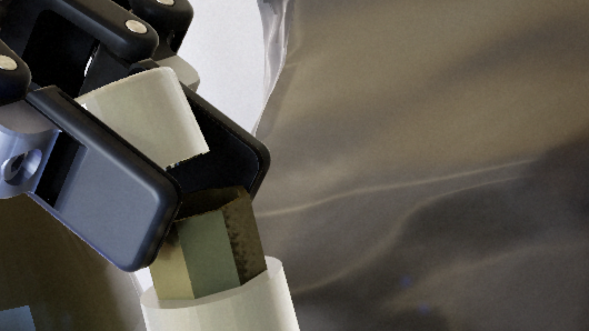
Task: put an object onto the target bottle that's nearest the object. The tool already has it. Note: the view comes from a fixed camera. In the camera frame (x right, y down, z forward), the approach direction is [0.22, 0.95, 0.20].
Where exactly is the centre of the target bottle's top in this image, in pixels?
(191, 204)

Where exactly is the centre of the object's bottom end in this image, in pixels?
(141, 178)

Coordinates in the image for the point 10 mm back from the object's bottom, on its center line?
(123, 135)

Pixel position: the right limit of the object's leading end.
(209, 150)

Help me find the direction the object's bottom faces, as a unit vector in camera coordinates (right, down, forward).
[0.39, 0.92, 0.00]

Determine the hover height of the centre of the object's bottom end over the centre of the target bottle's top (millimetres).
7

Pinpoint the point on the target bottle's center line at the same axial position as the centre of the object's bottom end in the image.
(182, 172)

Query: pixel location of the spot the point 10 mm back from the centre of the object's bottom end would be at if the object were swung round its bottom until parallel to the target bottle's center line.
(129, 133)

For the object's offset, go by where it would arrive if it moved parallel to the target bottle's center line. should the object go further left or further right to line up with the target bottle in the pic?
further right

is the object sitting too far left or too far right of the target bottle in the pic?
too far left

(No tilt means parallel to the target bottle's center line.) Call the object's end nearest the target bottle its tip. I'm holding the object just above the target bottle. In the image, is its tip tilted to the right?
Yes

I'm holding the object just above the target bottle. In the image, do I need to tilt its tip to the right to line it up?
No

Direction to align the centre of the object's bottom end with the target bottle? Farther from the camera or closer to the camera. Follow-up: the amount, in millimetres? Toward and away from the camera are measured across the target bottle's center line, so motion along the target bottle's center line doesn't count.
4 mm closer

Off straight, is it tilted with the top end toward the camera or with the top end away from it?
Top away

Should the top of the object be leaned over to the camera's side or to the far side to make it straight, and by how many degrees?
To the camera's side, 13 degrees.
